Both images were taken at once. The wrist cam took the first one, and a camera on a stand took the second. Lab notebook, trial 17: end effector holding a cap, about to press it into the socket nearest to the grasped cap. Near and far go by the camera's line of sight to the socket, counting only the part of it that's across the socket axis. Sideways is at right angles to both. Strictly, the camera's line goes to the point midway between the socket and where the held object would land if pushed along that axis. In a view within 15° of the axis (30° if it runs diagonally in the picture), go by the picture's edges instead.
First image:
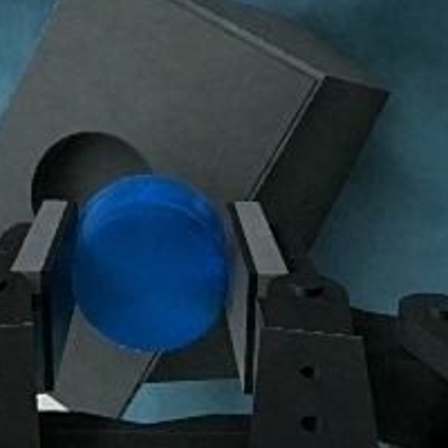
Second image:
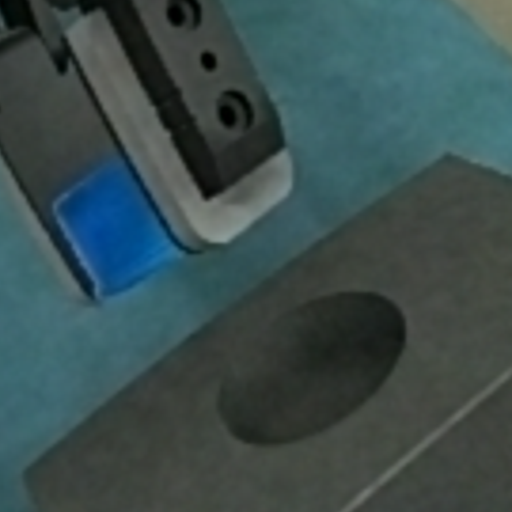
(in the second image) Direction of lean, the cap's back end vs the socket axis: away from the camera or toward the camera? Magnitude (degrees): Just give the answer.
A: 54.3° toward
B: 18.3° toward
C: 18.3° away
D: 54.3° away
C
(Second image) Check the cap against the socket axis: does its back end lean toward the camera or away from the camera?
Away
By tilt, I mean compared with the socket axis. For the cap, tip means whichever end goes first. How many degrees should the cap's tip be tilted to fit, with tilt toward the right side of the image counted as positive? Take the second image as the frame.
-1.9°
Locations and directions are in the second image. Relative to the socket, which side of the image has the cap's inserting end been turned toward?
Right
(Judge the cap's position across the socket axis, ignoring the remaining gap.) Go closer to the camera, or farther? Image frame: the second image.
Closer.
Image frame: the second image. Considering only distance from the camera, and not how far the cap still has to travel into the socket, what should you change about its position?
Move it closer to the camera
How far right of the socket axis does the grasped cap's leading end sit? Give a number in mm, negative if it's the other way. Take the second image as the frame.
-8.4
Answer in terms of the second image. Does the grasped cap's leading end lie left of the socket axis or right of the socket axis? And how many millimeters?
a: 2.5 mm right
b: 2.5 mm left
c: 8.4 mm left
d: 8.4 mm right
c
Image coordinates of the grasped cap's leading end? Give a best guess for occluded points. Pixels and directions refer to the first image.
(150, 245)
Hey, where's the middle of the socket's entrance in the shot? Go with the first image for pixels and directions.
(93, 200)
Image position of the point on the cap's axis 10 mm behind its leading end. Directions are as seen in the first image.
(150, 266)
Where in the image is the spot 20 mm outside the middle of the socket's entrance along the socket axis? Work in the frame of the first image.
(62, 217)
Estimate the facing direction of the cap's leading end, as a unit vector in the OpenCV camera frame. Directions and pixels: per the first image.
[0.02, -0.24, 0.97]
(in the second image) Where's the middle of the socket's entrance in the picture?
(308, 362)
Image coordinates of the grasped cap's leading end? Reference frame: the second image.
(180, 245)
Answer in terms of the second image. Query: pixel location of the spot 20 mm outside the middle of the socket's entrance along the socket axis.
(251, 262)
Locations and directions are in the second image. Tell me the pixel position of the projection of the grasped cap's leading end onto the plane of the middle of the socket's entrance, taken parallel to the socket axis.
(235, 339)
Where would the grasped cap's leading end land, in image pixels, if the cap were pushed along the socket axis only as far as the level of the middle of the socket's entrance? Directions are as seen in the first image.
(173, 224)
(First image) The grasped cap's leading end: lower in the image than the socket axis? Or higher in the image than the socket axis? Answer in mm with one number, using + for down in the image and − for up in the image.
4.6
